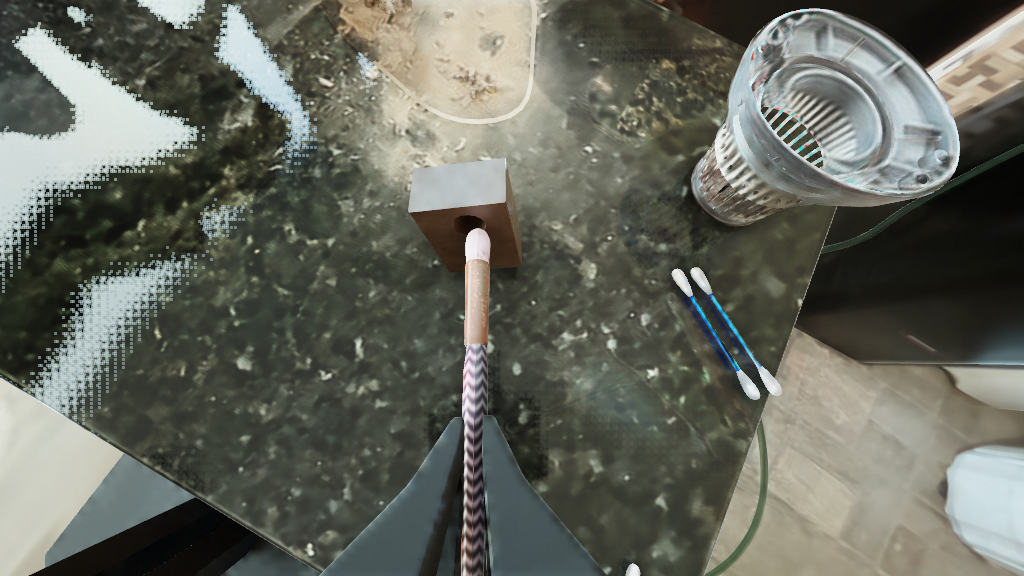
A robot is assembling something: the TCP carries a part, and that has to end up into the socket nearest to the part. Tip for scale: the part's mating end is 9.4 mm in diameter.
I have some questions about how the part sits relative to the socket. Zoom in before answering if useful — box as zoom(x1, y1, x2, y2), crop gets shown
zoom(410, 180, 540, 310)
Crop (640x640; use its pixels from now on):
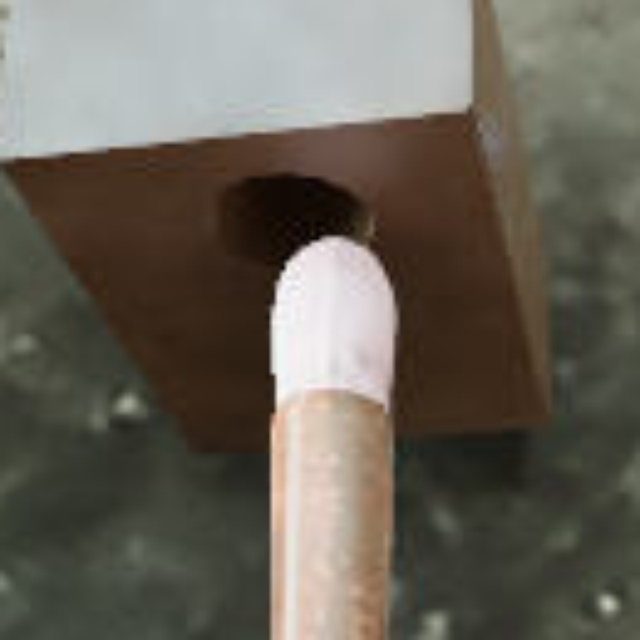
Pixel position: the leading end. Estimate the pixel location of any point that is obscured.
(336, 245)
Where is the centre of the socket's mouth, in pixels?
(290, 224)
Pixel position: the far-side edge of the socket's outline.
(289, 270)
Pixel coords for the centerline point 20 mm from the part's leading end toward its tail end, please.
(332, 470)
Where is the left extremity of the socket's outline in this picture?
(205, 219)
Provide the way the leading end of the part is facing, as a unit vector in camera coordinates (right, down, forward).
[-0.03, -0.90, 0.43]
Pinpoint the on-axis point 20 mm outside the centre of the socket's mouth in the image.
(281, 444)
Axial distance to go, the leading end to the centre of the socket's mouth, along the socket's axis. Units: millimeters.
3 mm
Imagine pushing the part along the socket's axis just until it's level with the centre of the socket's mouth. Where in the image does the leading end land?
(337, 212)
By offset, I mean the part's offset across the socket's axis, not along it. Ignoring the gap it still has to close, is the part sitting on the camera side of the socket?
Yes
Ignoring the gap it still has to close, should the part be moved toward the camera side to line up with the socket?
No
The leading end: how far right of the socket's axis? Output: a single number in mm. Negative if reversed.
4
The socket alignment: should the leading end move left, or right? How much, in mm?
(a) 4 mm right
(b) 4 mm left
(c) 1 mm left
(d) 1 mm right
b
